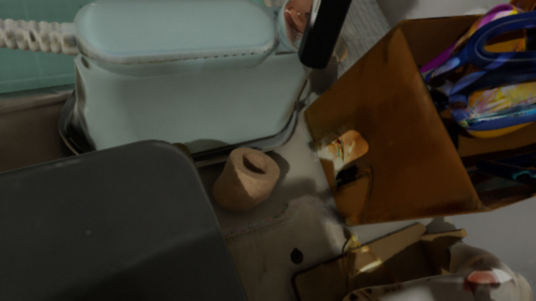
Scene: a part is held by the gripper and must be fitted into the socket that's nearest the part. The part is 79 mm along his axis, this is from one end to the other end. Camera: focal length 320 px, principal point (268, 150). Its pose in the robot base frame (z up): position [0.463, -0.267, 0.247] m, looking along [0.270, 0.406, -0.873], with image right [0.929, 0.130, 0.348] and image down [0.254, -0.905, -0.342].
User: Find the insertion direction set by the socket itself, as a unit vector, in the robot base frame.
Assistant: [-0.01, -0.58, -0.81]

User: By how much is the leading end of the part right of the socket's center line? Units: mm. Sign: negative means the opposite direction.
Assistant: +5.4

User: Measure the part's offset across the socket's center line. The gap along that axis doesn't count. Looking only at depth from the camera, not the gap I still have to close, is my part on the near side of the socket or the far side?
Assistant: It's on the near side.

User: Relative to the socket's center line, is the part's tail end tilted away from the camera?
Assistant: no

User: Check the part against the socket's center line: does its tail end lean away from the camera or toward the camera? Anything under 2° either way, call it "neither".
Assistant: toward

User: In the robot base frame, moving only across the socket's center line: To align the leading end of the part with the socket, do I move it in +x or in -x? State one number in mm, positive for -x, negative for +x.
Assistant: +3.9

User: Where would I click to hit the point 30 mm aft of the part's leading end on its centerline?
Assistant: (329, 6)

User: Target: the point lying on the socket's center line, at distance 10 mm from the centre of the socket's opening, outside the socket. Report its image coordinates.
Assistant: (260, 151)

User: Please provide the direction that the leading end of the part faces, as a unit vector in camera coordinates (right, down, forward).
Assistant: [-0.20, 0.72, 0.66]

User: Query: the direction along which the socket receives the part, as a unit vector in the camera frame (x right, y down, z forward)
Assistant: [-0.37, 0.80, 0.47]

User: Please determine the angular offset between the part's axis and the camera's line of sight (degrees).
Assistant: 66°

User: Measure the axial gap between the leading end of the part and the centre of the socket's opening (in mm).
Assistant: 80.2 mm

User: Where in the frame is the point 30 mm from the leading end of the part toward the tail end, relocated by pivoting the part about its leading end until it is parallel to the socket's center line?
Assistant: (337, 7)

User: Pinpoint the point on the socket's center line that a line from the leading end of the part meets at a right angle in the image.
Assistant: (304, 55)

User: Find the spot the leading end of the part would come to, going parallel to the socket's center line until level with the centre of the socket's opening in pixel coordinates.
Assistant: (261, 169)
